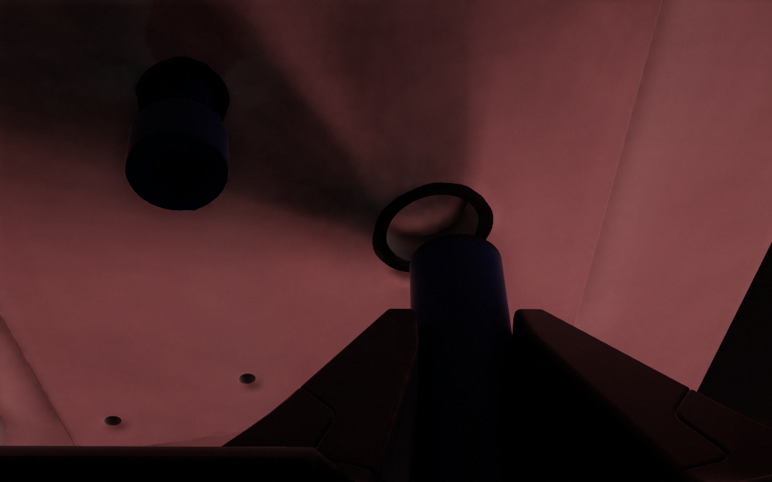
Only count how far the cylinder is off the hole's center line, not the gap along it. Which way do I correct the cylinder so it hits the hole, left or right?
left
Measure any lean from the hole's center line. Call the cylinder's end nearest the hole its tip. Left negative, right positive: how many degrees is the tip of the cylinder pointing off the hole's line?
11°
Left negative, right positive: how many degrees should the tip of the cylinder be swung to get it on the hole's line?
-11°
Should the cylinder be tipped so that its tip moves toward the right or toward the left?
Its tip should move toward the left.
